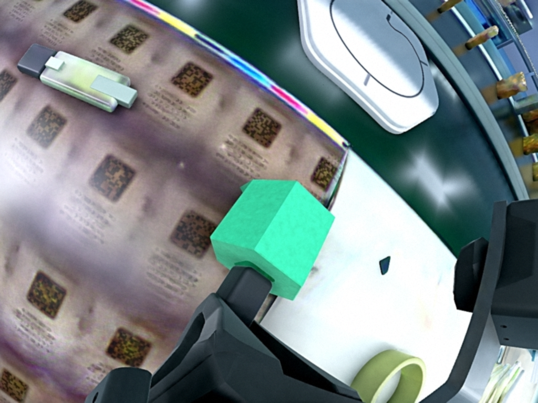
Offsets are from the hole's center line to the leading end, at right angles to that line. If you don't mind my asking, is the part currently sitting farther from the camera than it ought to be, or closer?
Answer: closer

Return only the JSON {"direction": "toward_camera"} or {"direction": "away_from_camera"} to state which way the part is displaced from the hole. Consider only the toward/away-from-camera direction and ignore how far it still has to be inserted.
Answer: {"direction": "toward_camera"}

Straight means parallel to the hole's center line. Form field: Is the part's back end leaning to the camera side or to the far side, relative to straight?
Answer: The back end leans 5° to the far side.

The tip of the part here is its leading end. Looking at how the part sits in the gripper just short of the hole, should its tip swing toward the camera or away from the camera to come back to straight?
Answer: Its tip should swing 5° away from the camera.
